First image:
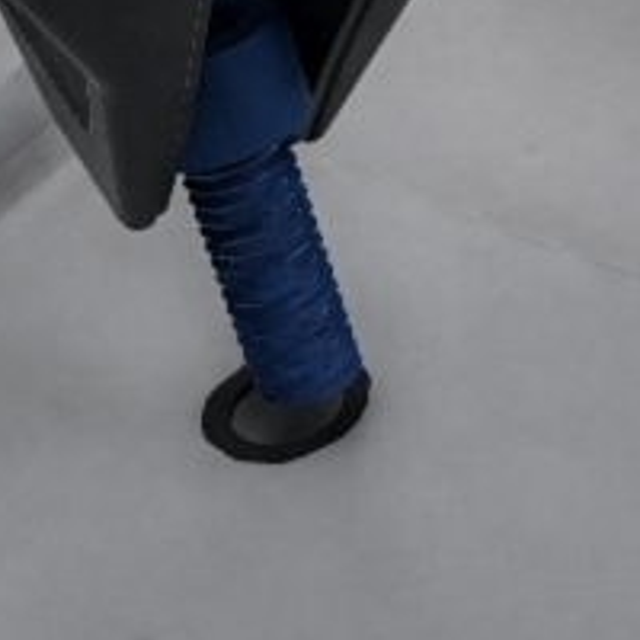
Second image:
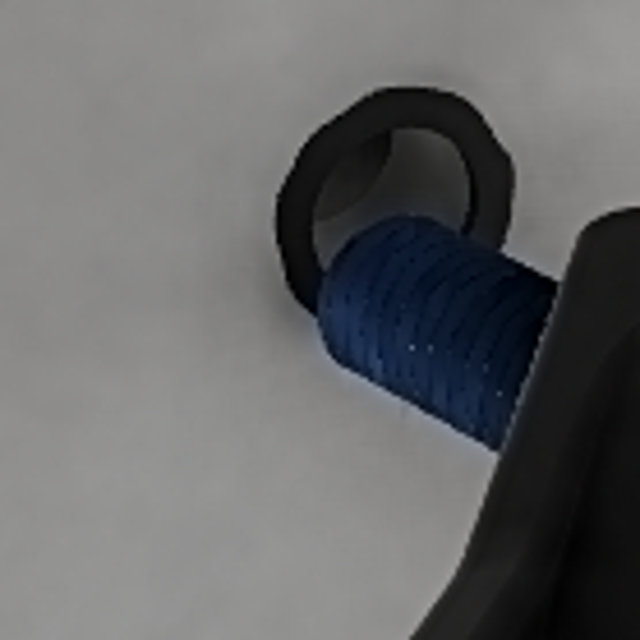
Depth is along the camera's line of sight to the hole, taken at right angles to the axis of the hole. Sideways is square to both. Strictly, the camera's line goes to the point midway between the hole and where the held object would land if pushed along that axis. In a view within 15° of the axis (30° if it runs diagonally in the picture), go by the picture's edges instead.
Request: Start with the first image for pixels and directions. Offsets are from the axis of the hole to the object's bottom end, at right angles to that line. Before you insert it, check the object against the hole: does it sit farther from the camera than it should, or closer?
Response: Closer
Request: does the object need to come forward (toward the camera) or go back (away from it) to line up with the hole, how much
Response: back, 2.2 mm
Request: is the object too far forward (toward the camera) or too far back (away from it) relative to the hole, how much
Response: too far forward, 2.2 mm
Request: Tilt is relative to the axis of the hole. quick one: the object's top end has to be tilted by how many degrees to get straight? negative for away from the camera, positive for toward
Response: +12°
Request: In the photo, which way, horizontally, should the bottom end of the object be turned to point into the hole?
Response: Left
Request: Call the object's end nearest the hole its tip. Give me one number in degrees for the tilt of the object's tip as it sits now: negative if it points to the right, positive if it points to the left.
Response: -2°
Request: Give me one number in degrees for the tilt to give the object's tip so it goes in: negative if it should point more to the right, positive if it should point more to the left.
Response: +2°
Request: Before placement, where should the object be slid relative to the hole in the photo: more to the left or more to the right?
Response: It should be slid more to the left.
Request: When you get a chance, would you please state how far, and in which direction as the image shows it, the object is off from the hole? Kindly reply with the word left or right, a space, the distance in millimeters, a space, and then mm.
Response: right 2.2 mm
